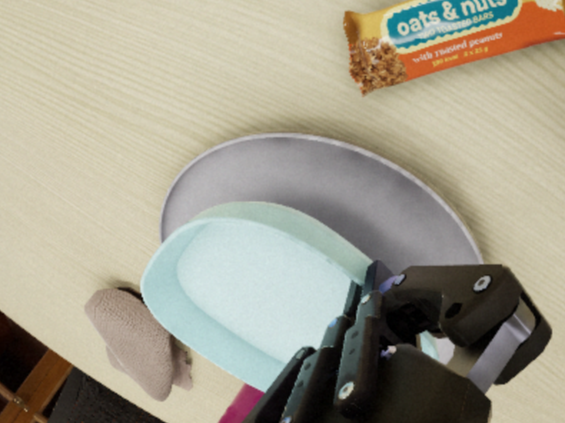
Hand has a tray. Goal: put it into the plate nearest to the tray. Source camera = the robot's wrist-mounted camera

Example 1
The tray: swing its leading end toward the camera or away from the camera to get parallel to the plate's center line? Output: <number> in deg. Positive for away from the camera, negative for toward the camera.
6
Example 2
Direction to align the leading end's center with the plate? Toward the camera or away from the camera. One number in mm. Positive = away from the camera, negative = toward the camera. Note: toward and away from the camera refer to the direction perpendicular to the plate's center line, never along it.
18.7
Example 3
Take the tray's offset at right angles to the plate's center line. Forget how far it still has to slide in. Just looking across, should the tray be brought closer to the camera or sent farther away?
farther away
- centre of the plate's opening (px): (308, 297)
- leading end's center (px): (291, 303)
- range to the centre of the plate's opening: 30.6 cm
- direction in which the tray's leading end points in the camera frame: [0.32, -0.71, 0.62]
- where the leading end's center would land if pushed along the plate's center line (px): (303, 277)
